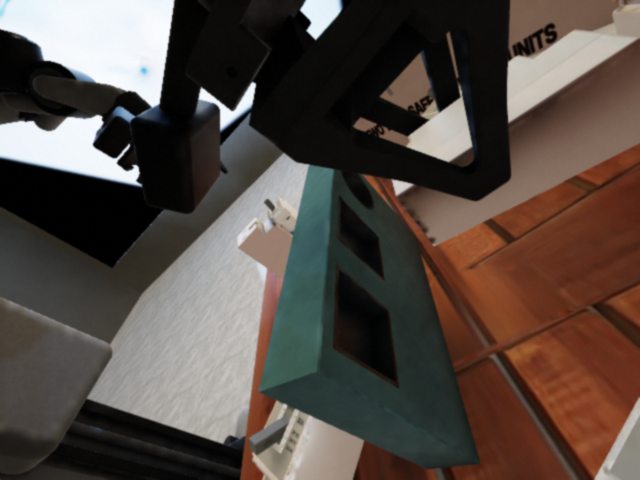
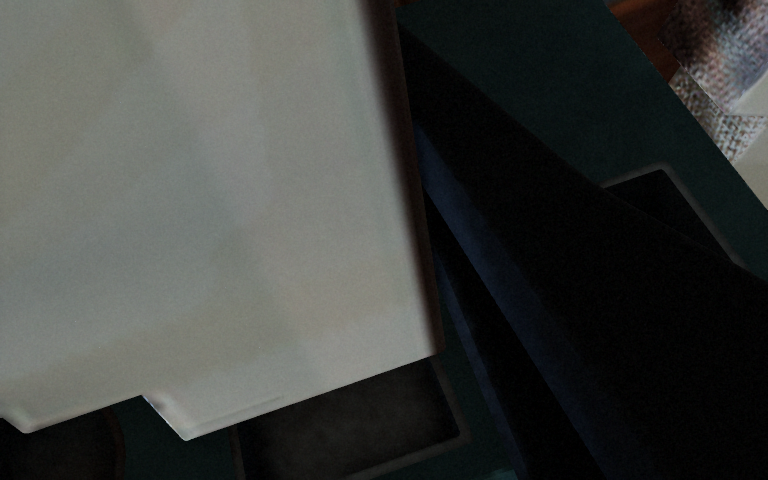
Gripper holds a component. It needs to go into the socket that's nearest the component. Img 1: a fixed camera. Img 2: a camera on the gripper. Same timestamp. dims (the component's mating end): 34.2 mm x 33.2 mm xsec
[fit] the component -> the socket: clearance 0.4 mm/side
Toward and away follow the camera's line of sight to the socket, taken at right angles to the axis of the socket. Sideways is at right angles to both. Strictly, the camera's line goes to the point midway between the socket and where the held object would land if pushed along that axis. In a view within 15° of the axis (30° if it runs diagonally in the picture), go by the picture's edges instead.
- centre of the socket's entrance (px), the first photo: (361, 237)
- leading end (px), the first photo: (409, 204)
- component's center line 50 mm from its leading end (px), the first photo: (520, 138)
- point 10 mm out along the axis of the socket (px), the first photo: (376, 227)
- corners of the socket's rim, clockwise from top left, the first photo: (340, 198), (377, 236), (382, 278), (339, 238)
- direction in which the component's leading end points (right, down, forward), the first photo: [-0.74, 0.47, 0.48]
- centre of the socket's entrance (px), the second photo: (328, 374)
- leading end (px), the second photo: (287, 288)
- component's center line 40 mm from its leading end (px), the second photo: (185, 63)
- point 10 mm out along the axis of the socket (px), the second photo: (315, 346)
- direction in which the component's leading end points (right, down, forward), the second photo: [0.14, 0.57, 0.81]
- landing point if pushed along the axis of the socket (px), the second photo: (331, 384)
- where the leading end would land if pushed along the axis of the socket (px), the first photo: (358, 235)
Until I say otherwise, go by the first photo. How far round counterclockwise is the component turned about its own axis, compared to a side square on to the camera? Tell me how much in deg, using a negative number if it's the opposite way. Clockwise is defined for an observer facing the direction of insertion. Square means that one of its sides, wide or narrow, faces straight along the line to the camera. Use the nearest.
34
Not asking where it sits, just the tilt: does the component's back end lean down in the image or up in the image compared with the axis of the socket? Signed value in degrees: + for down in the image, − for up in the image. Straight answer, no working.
0
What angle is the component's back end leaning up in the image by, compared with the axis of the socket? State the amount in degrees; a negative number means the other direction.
0
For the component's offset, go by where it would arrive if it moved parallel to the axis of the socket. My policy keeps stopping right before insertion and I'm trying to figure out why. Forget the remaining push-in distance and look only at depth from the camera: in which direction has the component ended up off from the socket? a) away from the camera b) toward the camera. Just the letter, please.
b
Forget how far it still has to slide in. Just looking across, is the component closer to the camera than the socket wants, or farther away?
closer
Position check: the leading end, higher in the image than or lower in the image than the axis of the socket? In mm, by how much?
higher, 1.5 mm
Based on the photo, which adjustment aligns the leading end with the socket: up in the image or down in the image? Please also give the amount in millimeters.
down, 1.5 mm
